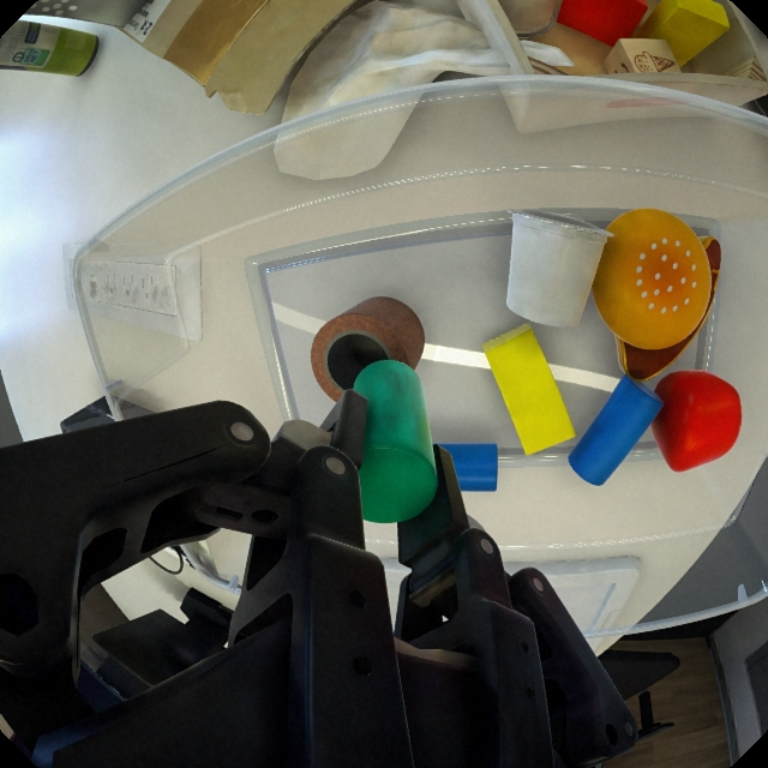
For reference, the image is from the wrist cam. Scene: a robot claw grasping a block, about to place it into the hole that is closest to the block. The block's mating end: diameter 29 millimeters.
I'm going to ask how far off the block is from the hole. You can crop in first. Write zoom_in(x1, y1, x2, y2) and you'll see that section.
zoom_in(240, 270, 500, 530)
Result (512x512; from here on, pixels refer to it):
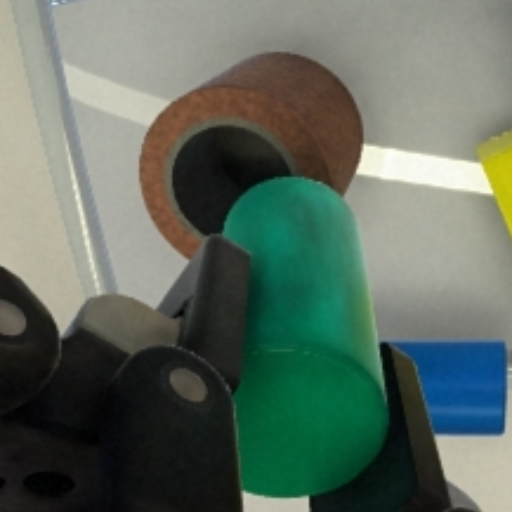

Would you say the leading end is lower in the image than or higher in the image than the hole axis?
Lower

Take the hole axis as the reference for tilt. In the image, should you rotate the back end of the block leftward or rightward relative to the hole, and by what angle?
Leftward, 14°

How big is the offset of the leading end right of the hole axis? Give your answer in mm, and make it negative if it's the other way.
19

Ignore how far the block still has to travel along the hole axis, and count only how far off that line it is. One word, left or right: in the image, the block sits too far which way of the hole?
right

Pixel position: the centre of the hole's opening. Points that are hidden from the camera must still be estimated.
(231, 187)

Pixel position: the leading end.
(291, 239)

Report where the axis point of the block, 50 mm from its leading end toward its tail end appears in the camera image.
(290, 384)

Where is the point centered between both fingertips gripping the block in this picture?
(282, 334)

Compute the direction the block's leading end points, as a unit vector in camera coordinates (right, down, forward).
[0.01, -0.40, 0.91]

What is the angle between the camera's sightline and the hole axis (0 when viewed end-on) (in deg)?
28°

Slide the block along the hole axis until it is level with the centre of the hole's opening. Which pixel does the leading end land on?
(309, 209)

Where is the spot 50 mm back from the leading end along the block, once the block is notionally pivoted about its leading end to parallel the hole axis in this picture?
(209, 377)

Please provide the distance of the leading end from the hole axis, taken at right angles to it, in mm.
19 mm
